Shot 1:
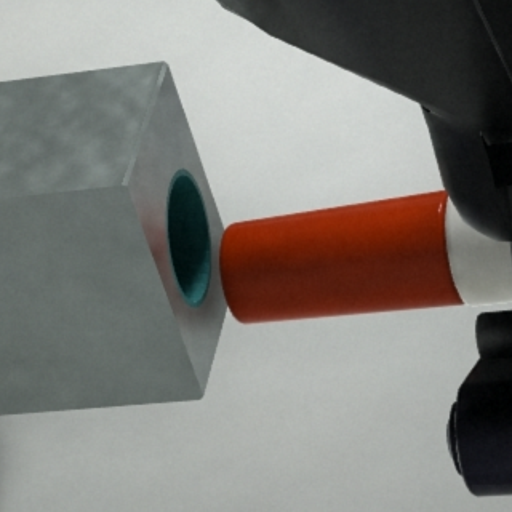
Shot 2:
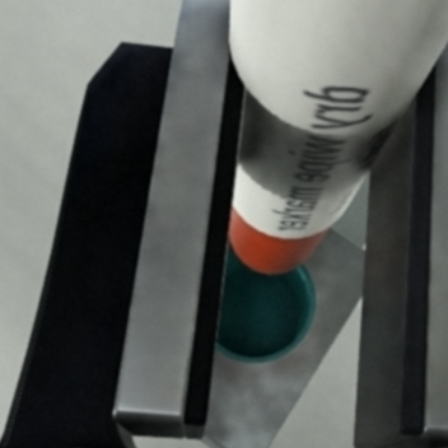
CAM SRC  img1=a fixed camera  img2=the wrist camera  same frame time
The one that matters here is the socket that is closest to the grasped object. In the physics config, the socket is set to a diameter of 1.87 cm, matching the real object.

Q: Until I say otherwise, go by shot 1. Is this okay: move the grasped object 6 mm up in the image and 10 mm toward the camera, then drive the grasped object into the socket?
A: Not yet. Tilt the grasped object's back end 2° away from the camera, pivoting on its leading end. Then make that move, and push it straight in.
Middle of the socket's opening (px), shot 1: [189, 238]
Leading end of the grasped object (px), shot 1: [235, 274]
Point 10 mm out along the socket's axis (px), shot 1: [254, 231]
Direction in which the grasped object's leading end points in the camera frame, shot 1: [-0.92, 0.13, 0.36]
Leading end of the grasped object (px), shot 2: [274, 229]
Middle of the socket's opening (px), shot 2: [256, 300]
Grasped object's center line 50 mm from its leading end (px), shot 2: [301, 140]
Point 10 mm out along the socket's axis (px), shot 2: [260, 288]
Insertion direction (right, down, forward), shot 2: [-0.18, 0.43, 0.88]
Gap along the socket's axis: 3 mm
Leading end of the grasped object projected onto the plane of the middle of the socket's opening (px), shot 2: [272, 235]
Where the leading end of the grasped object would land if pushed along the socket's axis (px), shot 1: [214, 276]
